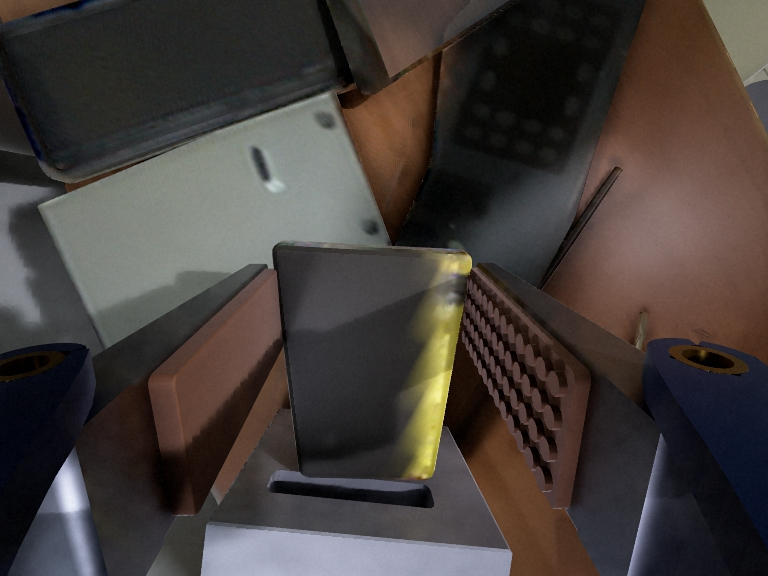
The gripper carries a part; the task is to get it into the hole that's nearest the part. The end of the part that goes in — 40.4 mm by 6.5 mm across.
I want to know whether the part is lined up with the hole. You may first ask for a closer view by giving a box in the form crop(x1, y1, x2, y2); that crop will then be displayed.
crop(160, 90, 600, 530)
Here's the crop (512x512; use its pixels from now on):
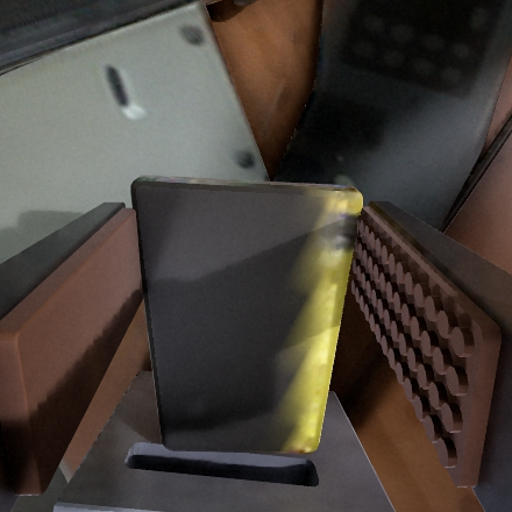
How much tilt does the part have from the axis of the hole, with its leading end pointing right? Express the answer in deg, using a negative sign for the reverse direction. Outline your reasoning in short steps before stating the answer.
Leading end at [240, 446]
50 mm back along its center line: [246, 255]
If it were straight, that would be at [266, 245]
The difference has a component of 18.3 px left
At about 4.38 px/mm, that's 18.3 / 4.38 = 4.2 mm
Its back end leans asin(4.2 / 50) = 5° that way, so its leading end points right
=> 5
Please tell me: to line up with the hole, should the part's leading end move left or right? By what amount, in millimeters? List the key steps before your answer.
Leading end at [240, 446], hole at [223, 463]
Gap along the axis ≈ 3.2 mm
Pushed straight in, it lands at [239, 459]
Its miss has a component of 15.1 px right
Scale that way ≈ 4.11 px/mm
Offset = 15.1 / 4.11 = 3.7 mm
=> left, 3.7 mm
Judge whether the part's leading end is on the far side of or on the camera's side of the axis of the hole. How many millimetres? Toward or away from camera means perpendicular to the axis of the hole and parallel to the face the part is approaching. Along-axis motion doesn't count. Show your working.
Leading end at [240, 446], hole at [223, 463]
Gap along the axis ≈ 3.2 mm
Pushed straight in, it lands at [239, 459]
Its miss has a component of 6.1 px away from the camera
Scale that way ≈ 2.23 px/mm
Offset = 6.1 / 2.23 = 2.7 mm
=> far side, 2.7 mm
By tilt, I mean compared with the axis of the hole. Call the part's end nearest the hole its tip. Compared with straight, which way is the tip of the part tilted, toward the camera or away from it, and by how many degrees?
Away from the camera, 15°
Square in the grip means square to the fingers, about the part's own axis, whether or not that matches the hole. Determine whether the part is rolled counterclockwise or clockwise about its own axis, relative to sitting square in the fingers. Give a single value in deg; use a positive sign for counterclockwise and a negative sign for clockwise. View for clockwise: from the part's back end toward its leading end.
0
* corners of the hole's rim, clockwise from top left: [133, 441], [313, 459], [321, 487], [121, 467]
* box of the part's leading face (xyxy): [163, 435, 316, 457]
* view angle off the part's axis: 48°
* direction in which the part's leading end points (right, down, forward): [-0.04, 0.96, 0.29]
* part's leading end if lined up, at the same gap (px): [224, 450]
